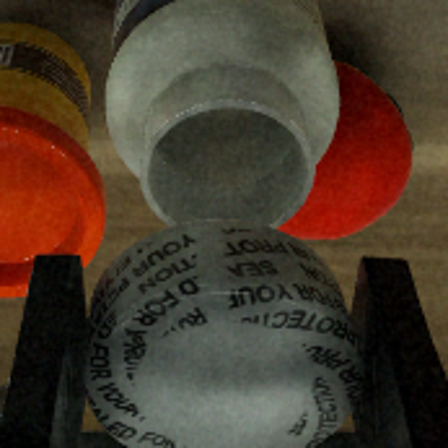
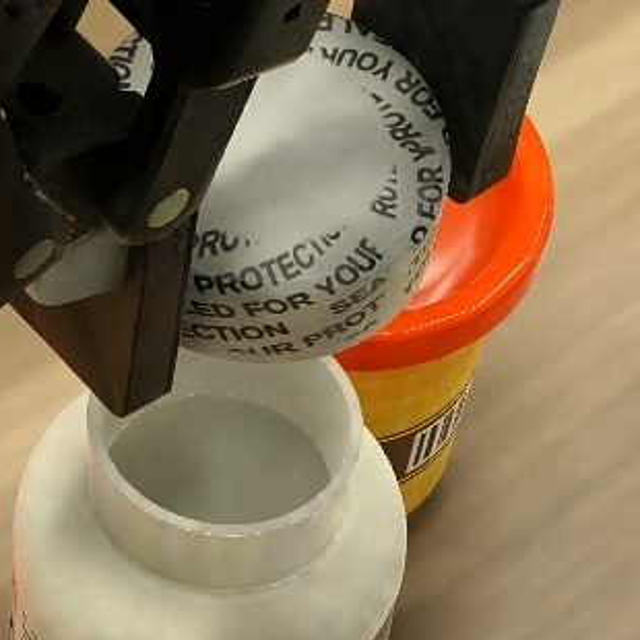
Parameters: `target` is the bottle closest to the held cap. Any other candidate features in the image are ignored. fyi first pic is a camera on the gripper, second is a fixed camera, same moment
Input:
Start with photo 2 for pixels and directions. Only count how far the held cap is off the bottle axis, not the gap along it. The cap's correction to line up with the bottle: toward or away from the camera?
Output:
Toward

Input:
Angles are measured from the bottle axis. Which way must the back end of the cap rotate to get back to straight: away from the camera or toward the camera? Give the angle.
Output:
Away from the camera, 2°

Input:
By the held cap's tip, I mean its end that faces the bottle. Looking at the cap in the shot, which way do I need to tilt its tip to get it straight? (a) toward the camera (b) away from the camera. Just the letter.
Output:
a

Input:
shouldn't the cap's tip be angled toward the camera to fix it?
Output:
yes
